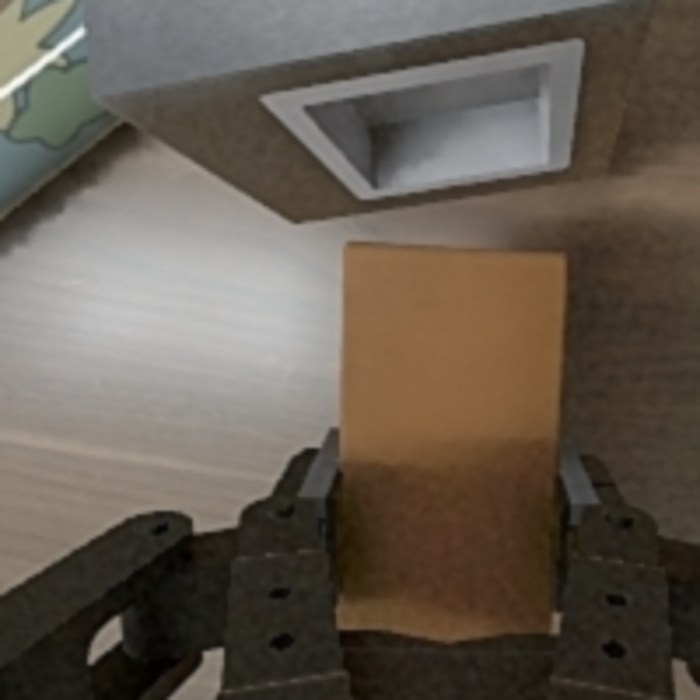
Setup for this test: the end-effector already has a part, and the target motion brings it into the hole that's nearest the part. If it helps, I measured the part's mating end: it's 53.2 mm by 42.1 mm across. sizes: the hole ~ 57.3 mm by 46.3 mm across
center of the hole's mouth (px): (444, 139)

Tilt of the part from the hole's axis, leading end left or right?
right

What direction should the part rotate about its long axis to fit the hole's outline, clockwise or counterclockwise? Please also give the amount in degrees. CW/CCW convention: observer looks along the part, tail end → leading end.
8° counterclockwise

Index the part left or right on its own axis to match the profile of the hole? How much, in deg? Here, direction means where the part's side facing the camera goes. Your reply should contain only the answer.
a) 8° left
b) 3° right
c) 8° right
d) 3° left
a
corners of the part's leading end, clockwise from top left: (342, 239), (570, 253), (534, 265), (373, 255)

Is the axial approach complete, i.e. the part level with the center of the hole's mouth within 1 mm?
no
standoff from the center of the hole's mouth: 25.7 mm
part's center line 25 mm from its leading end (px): (448, 367)
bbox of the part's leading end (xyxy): [342, 239, 570, 265]
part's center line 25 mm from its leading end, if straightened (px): (468, 367)
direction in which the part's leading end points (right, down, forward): [0.06, -0.99, -0.08]
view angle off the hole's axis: 70°
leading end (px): (455, 254)
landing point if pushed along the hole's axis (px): (441, 141)

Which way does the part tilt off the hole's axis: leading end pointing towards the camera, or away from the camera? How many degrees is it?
8° towards

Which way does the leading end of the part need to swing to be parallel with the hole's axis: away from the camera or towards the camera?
away
